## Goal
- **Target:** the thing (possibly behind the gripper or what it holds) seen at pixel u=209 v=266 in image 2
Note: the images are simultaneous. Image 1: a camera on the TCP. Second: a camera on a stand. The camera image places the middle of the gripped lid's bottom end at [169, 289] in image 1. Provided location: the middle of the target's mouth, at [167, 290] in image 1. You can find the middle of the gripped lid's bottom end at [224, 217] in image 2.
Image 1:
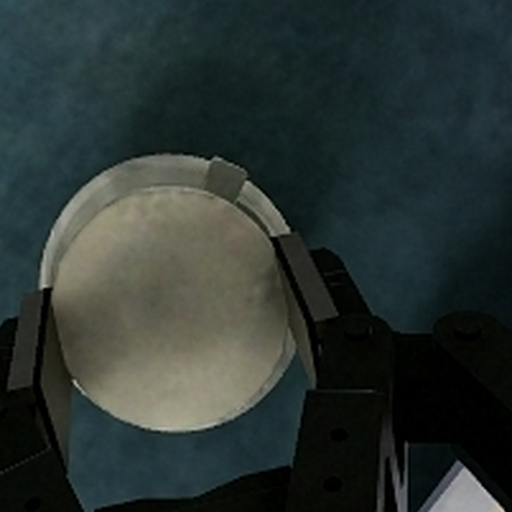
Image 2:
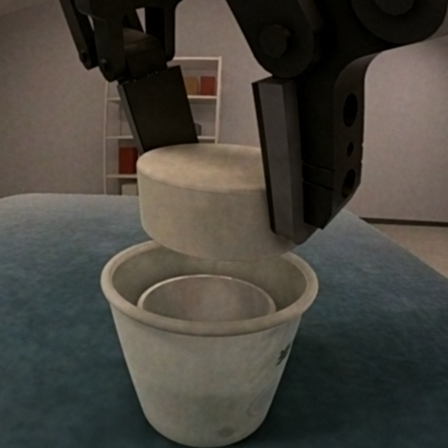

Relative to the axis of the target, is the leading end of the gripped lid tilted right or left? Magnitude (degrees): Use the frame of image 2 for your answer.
Left, 1 degree
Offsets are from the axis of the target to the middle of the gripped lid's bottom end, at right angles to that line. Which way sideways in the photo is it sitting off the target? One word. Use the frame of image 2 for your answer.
right
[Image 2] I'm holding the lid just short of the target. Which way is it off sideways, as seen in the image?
Right.
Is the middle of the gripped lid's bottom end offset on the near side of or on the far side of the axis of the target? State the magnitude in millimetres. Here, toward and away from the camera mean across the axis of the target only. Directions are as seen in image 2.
Near side, 1.1 mm
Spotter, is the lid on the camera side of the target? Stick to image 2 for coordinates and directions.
Yes
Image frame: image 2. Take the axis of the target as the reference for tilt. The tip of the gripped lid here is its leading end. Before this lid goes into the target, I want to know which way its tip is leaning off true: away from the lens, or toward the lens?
Away from the lens
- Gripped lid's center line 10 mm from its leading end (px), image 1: [169, 298]
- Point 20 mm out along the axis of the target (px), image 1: [155, 303]
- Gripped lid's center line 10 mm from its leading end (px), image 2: [227, 187]
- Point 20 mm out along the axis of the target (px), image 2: [211, 208]
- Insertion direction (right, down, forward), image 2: [-0.04, 0.97, 0.25]
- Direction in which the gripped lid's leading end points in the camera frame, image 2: [-0.07, 0.91, 0.41]
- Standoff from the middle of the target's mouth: 17.6 mm
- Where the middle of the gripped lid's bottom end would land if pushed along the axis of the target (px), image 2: [222, 267]
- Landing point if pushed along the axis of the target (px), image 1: [179, 278]
